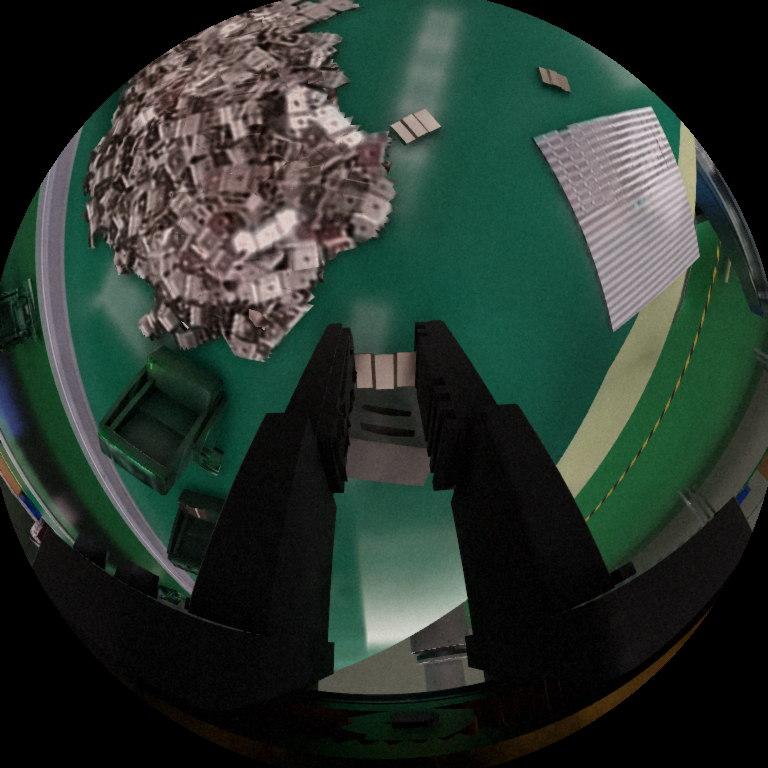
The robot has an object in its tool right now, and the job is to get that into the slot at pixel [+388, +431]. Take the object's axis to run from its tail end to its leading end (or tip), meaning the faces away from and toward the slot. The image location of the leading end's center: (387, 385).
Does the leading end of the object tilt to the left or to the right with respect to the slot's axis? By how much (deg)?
Right, 12 degrees
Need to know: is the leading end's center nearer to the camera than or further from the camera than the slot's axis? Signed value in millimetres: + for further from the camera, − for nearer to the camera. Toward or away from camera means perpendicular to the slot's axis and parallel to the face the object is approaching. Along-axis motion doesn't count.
-6.9
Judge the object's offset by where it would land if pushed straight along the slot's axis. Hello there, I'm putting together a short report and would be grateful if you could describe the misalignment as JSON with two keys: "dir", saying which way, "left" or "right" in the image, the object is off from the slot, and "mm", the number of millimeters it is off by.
{"dir": "left", "mm": 3.5}
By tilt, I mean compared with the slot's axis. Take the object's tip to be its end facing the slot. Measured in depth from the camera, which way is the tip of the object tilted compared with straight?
Away from the camera
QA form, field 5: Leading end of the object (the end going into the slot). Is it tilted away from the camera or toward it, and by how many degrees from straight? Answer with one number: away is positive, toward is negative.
8°
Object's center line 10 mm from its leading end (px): (386, 352)
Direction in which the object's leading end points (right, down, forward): [0.03, 0.83, 0.55]
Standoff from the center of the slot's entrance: 19.5 mm
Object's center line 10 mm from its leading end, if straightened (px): (395, 351)
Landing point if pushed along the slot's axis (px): (374, 441)
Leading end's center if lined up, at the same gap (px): (402, 378)
